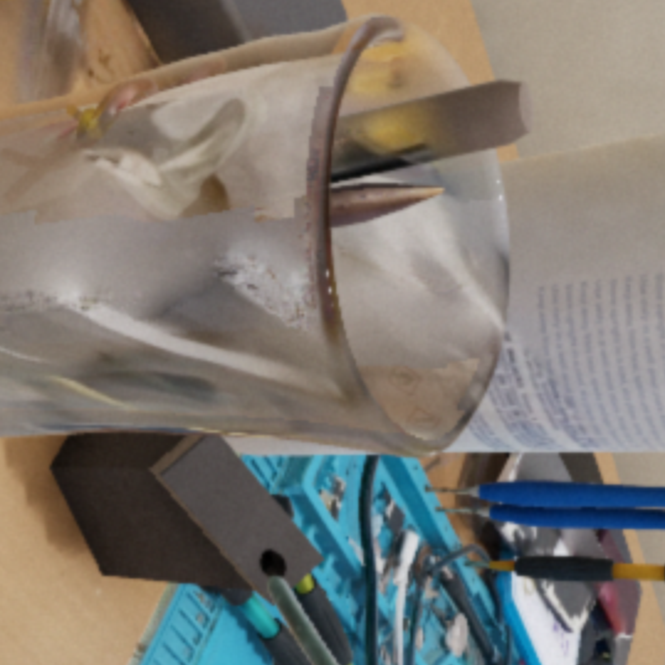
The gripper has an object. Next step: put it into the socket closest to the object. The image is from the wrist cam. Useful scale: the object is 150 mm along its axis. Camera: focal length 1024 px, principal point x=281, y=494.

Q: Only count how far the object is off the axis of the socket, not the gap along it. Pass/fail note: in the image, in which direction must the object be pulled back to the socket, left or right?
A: Right

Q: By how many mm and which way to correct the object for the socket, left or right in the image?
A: 6.2 mm right

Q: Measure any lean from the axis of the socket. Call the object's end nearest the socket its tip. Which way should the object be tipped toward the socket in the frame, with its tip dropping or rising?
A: dropping

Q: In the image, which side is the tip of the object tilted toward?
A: Left

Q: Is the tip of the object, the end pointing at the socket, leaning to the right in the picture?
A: No
